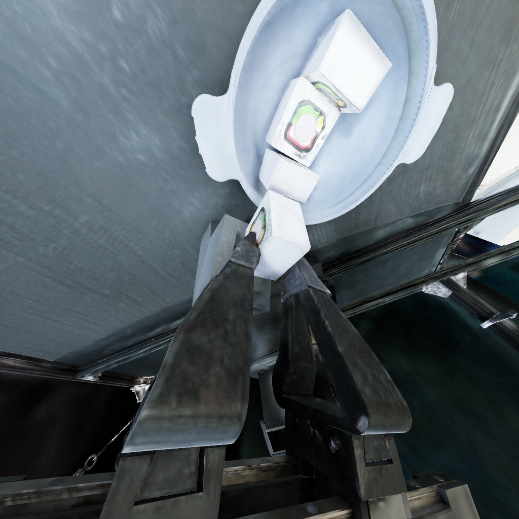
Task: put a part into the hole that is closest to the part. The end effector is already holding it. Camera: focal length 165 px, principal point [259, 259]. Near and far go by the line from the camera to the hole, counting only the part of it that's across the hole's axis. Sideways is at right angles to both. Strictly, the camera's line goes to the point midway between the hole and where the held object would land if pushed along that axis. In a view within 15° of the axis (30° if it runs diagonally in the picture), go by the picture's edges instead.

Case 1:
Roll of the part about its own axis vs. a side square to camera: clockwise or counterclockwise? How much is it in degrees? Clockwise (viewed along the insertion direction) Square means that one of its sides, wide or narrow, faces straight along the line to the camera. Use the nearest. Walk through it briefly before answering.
Across its leading end, its midline runs from [244, 250] to [272, 258]
Square to the camera, that would run from [246, 244] to [271, 263]
So it's rolled about 29° counterclockwise
So: Counterclockwise, 29°
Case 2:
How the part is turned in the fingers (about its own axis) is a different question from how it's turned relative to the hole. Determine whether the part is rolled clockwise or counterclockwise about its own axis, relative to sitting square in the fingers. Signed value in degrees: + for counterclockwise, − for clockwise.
+4
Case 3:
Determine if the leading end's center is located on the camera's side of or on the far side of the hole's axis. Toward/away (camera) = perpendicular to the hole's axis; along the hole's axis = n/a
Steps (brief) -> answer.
Leading end at [259, 254], hole at [248, 259]
Gap along the axis ≈ 6.1 mm
Pushed straight in, it lands at [254, 257]
Its miss has a component of 6.7 px away from the camera
Scale that way ≈ 1.13 px/mm
Offset = 6.7 / 1.13 = 5.9 mm
So: Far side
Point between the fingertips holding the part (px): [272, 243]
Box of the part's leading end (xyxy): [243, 230, 274, 281]
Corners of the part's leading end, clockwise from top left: [245, 230], [271, 238], [274, 281], [243, 274]
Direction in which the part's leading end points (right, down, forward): [-0.43, 0.54, 0.73]
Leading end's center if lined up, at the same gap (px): [252, 256]
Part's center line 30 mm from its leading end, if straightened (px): [286, 234]
